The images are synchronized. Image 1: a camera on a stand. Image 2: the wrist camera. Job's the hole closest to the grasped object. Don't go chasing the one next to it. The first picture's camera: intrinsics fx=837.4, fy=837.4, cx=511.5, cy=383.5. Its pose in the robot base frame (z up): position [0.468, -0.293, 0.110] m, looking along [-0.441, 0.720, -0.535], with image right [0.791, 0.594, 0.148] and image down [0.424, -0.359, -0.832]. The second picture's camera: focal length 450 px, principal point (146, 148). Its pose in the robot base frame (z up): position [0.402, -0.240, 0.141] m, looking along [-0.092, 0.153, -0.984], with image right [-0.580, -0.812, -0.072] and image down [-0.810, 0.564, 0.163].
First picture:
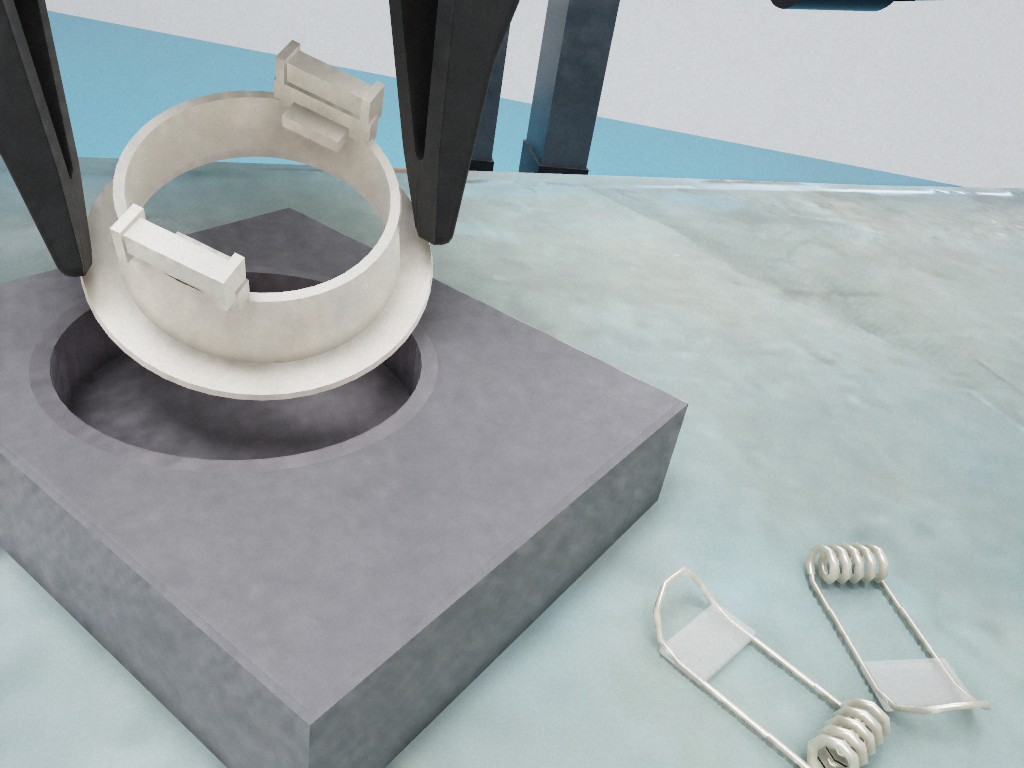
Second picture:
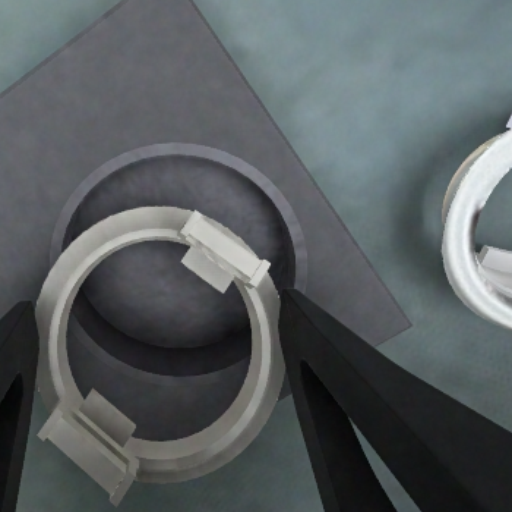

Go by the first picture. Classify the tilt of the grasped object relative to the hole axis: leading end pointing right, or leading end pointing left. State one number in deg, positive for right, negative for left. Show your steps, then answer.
Leading end at (265, 255)
20 mm back along its center line: (262, 180)
If it were straight, that would be at (264, 148)
The difference has a component of 2.8 px left
At about 6.21 px/mm, that's 2.8 / 6.21 = 0.5 mm
Its rear end leans asin(0.5 / 20) = 1° that way, so its leading end points right
Final answer: 1
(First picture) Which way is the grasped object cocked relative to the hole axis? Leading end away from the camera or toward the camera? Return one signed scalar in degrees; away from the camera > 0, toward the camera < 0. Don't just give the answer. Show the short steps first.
If it were straight, the grasped object would be seen about 65° from end-on
It's seen about 38° from end-on
Its rear end leans 65 - 38 = 27° toward the camera, so its leading end points away from the camera
Final answer: 27
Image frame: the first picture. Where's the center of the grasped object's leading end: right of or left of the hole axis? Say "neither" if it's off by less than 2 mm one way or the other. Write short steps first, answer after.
Leading end at (265, 255), hole at (247, 350)
Gap along the axis ≈ 14.6 mm
Pushed straight in, it lands at (266, 323)
Its miss has a component of 19.6 px right
Scale that way ≈ 5.54 px/mm
Offset = 19.6 / 5.54 = 3.5 mm
Final answer: right
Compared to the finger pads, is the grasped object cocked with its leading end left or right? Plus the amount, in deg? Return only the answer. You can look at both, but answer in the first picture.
0°
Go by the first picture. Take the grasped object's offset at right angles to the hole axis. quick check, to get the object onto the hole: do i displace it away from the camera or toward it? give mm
toward the camera, 9.8 mm
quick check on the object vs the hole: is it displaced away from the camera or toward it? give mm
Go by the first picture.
away from the camera, 9.8 mm
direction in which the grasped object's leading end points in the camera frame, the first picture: [-0.22, 0.49, 0.84]
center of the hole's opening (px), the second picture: (175, 270)
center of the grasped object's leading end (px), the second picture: (158, 332)
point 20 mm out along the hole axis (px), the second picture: (175, 307)
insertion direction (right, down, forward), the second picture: [0.07, -0.16, 0.98]
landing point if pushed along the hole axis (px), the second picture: (160, 302)
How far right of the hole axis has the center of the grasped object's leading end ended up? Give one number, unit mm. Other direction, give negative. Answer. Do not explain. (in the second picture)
-3.6
